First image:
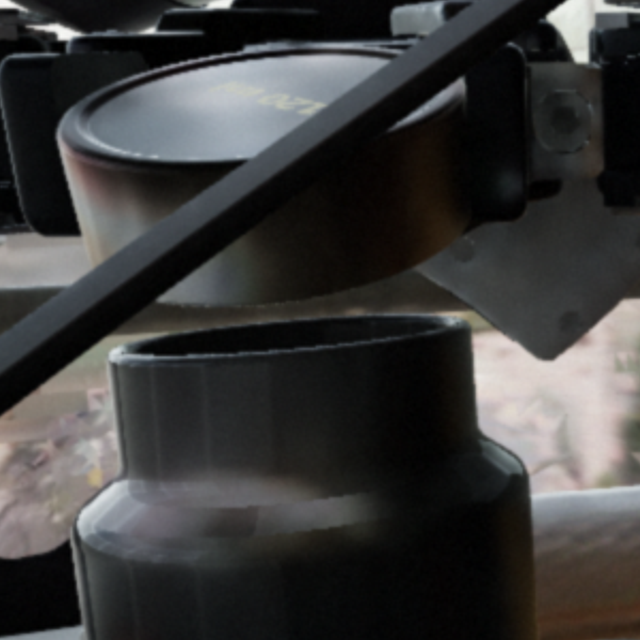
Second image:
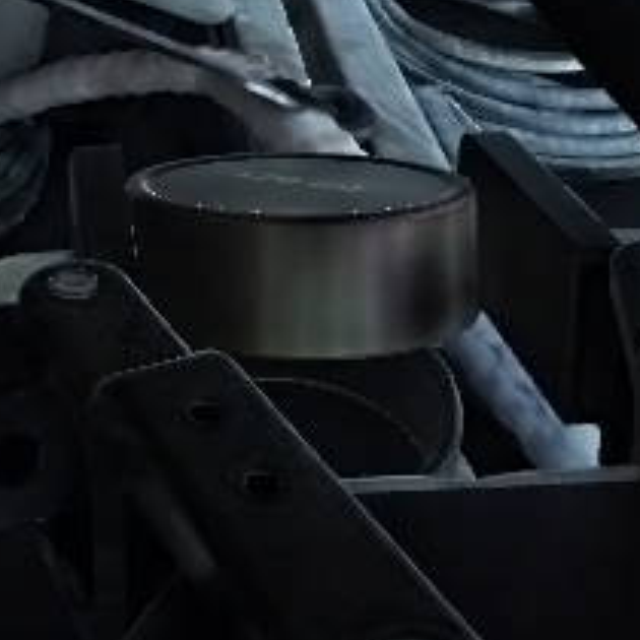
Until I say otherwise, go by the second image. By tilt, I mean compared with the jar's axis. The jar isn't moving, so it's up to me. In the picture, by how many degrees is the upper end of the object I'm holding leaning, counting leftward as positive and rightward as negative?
5°
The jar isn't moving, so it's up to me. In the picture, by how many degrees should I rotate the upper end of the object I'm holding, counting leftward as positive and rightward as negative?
-5°
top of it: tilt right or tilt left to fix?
right
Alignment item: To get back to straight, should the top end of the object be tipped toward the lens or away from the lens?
The top end should be tipped 21° toward the lens.
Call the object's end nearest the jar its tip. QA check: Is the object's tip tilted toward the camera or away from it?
The tip is tilted 21° toward the camera.
